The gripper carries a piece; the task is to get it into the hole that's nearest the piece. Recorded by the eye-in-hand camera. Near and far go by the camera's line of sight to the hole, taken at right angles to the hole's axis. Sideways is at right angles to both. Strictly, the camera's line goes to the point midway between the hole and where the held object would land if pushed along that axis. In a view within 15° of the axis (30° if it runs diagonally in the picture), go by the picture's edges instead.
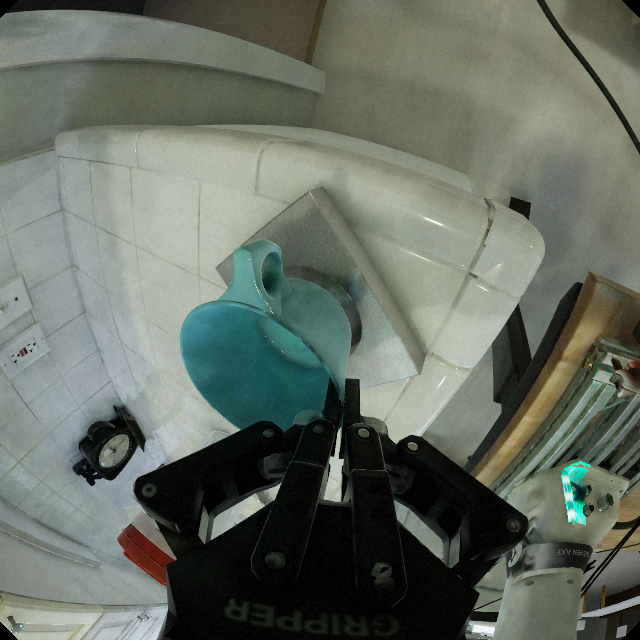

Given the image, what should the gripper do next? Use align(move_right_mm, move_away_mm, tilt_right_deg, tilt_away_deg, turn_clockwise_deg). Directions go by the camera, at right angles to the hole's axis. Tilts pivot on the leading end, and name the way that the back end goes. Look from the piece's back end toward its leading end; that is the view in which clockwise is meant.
align(0.3, 3.4, -3, 2, 0)
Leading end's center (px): [302, 323]
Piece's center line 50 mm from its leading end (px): [265, 371]
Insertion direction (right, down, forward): [0.43, -0.49, 0.76]
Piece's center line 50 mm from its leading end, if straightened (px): [260, 369]
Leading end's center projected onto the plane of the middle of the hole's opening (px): [310, 315]
